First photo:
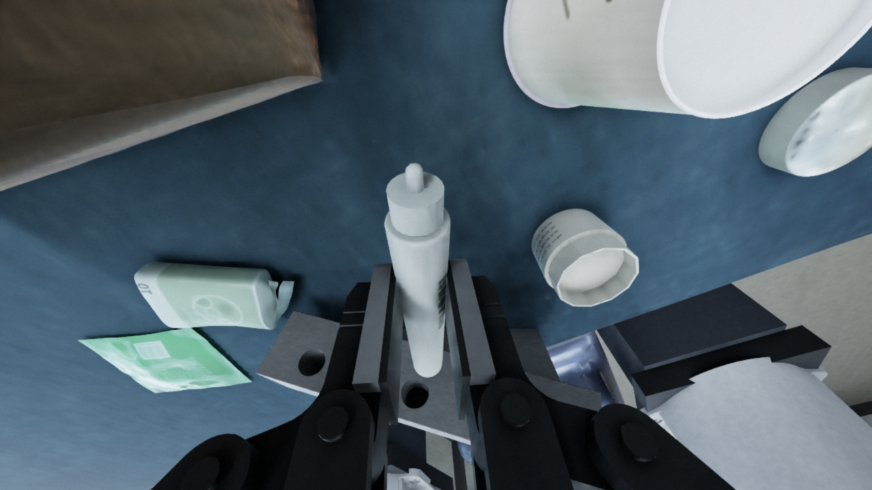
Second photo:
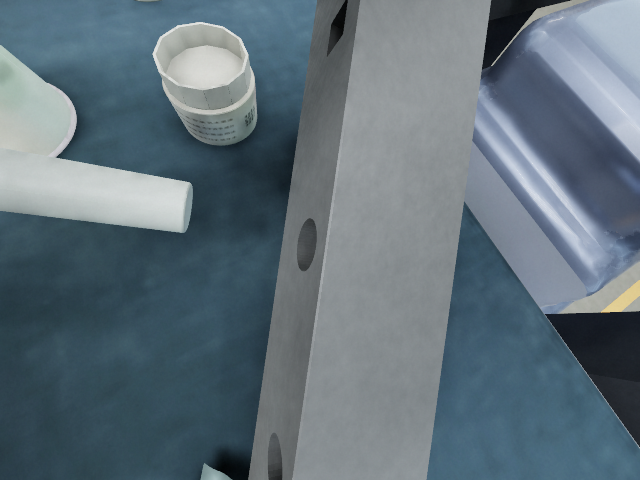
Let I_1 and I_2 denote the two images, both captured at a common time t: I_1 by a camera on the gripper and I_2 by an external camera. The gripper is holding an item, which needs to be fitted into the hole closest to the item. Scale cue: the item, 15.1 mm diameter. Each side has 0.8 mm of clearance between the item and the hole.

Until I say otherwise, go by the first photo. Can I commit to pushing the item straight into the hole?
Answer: No. Tilt the item's back end 3 deg toward the bottom of the picture, pivoting on its leading end. Move the item 8.5 mm to the left and 8.9 mm toward the bottom of the picture. Then slide it straight in.
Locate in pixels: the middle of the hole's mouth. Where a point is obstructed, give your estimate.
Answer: (414, 392)
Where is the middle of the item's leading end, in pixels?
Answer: (427, 362)
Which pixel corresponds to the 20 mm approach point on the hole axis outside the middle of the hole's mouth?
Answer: (412, 386)
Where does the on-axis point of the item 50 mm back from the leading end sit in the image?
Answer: (424, 322)
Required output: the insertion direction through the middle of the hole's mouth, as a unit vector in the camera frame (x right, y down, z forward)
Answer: [0.00, 0.60, 0.80]
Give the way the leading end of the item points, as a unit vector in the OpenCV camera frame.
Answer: [0.00, 0.64, 0.77]
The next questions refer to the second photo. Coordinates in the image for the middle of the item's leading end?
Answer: (188, 208)
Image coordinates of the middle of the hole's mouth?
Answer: (305, 244)
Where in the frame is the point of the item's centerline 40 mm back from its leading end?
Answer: (8, 180)
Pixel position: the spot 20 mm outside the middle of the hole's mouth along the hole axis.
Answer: (240, 235)
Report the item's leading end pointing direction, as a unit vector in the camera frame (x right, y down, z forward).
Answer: [0.93, 0.13, 0.35]
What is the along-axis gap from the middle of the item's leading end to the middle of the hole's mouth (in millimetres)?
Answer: 34.6 mm
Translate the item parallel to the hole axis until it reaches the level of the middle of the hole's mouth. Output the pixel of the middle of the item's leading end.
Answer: (297, 226)
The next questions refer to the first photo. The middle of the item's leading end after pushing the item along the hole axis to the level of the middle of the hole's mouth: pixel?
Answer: (429, 376)
